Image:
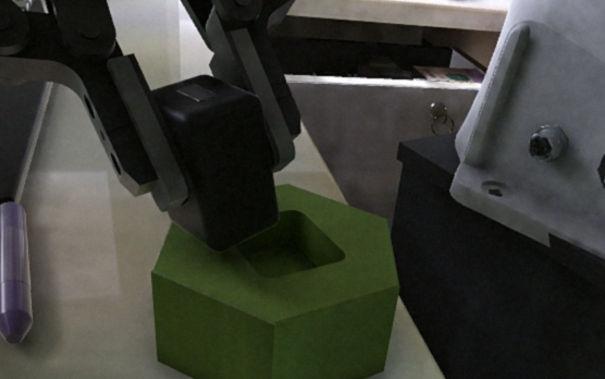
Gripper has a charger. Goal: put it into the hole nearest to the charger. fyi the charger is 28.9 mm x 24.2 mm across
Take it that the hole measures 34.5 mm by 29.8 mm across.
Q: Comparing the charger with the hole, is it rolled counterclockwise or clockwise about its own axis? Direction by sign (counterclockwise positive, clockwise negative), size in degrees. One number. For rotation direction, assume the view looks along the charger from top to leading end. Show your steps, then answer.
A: Across its leading end, its midline runs from (192, 239) to (256, 209)
Matched to the hole, that would run from (189, 236) to (259, 212)
So it's rolled about 10° counterclockwise
Final answer: 10
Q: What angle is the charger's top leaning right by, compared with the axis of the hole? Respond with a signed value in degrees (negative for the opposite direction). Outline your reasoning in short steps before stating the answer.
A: Leading end at (225, 224)
30 mm back along its center line: (205, 133)
If it were straight, that would be at (226, 131)
The difference has a component of 19.9 px left
At about 3.71 px/mm, that's 19.9 / 3.71 = 5.4 mm
Its top leans asin(5.4 / 30) = 10° that way, so its leading end points right
Final answer: -10
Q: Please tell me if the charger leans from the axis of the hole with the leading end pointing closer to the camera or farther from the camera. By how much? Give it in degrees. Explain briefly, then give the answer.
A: Leading end at (225, 224)
30 mm back along its center line: (205, 133)
If it were straight, that would be at (226, 131)
The difference has a component of 1.6 px closer to the camera
At about 1.41 px/mm, that's 1.6 / 1.41 = 1.1 mm
Its top leans asin(1.1 / 30) = 2° that way, so its leading end points farther from the camera
Final answer: 2 degrees farther
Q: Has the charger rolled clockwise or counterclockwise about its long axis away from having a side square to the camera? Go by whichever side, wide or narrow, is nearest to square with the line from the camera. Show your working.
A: Across its leading end, its midline runs from (192, 239) to (256, 209)
Square to the camera, that would run from (187, 231) to (262, 217)
So it's rolled about 27° counterclockwise
Final answer: counterclockwise
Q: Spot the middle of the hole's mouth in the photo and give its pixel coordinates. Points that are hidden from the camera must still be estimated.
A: (282, 240)
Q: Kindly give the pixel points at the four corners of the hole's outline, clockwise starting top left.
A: (216, 223), (298, 208), (350, 258), (263, 280)
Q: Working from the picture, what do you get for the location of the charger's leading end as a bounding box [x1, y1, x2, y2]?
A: [169, 194, 282, 258]
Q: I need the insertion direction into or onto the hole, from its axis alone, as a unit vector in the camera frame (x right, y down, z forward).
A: [-0.14, 0.83, 0.54]
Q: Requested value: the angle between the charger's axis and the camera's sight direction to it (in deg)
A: 58
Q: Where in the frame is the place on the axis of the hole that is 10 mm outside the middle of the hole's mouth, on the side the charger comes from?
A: (284, 213)
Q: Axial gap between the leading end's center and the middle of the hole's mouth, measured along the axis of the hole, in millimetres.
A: 5.7 mm
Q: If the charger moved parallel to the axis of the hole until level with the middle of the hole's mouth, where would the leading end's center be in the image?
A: (225, 239)
